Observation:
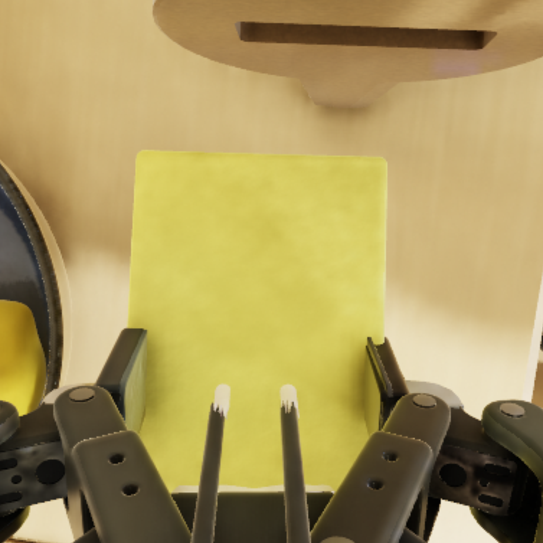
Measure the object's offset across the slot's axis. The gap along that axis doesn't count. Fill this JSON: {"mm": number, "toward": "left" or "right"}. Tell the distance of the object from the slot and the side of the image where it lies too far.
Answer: {"mm": 28, "toward": "left"}

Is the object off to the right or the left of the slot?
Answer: It's off to the left.

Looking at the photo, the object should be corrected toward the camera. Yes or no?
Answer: Yes

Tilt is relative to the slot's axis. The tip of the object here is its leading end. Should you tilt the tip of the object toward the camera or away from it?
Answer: toward
